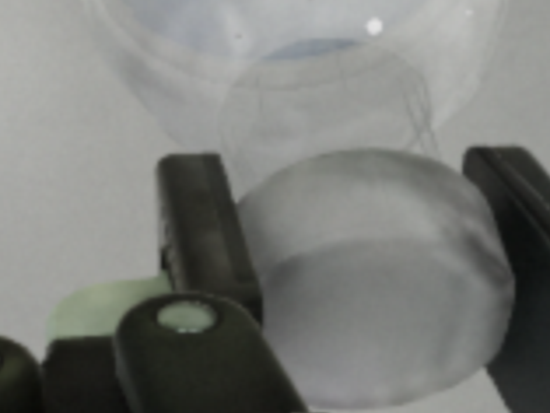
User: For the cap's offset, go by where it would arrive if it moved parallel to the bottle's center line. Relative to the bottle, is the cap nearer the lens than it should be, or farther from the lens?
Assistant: Farther
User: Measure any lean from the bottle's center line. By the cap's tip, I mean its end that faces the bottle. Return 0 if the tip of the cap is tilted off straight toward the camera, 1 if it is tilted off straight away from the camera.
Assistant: 0
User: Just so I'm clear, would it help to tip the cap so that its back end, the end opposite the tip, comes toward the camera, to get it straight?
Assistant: Yes
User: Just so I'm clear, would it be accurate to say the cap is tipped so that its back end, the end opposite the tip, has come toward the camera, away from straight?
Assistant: No
